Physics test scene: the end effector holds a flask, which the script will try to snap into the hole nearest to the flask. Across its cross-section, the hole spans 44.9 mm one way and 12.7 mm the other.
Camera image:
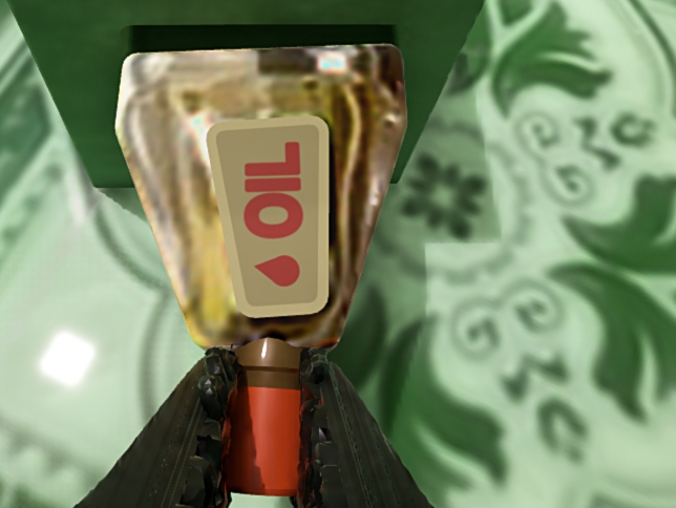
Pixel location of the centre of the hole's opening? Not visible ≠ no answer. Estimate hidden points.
(265, 47)
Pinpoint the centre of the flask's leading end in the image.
(263, 59)
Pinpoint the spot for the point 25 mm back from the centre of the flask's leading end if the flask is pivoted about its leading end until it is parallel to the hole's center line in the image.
(267, 210)
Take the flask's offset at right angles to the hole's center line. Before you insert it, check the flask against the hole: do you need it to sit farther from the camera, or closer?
Farther
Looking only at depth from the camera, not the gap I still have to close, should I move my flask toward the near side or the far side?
Toward the far side.
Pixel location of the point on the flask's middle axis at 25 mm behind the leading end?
(267, 215)
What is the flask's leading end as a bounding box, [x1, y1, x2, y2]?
[121, 38, 401, 79]
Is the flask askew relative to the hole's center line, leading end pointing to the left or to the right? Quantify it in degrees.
0°
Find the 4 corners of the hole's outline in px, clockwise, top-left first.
(117, 24), (413, 24), (397, 68), (128, 69)
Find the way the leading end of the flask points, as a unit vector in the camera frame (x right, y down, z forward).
[-0.04, -0.91, 0.40]
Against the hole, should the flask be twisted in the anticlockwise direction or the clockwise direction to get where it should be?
clockwise
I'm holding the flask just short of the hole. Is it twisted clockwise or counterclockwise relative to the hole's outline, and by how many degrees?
Counterclockwise, 3 degrees.
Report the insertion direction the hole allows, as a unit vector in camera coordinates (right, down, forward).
[-0.04, -0.87, 0.49]
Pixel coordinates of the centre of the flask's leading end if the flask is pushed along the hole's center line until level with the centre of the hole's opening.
(262, 45)
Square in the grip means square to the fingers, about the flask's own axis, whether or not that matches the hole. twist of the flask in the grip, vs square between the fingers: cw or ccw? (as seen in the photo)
ccw
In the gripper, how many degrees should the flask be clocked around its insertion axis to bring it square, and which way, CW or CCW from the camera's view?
2° CW
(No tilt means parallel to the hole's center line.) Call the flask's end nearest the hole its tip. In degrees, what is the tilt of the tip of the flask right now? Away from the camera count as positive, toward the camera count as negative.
-5°
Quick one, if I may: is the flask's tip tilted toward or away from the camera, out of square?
Toward
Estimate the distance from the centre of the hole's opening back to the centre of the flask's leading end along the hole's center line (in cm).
0.3 cm
